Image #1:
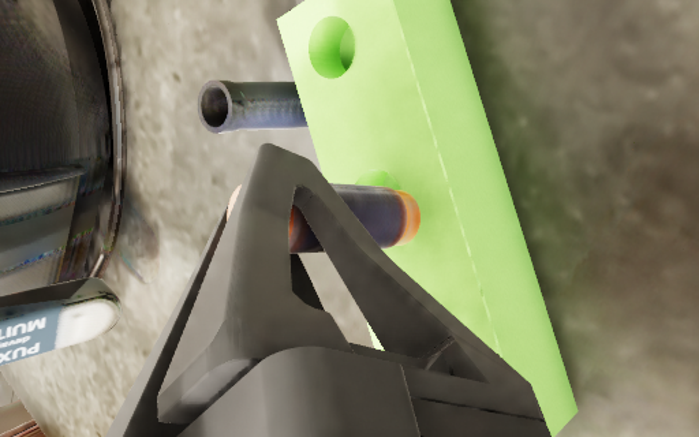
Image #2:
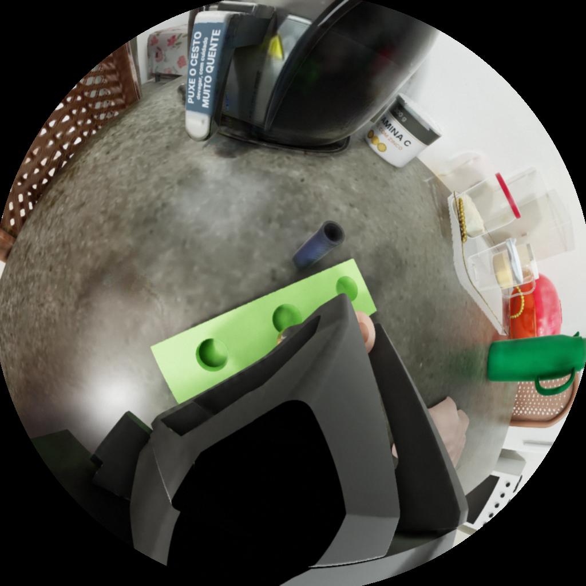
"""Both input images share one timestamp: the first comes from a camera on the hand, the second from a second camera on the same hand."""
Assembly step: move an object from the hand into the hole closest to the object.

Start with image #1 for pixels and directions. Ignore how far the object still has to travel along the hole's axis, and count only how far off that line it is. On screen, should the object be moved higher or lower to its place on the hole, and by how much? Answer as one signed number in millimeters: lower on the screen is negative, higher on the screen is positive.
+6.8 mm
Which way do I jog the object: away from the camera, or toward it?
away
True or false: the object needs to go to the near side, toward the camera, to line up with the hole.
False
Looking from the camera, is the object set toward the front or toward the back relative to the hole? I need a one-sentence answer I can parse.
It is set toward the front.
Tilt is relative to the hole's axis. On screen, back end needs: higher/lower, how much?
Lower, 9°
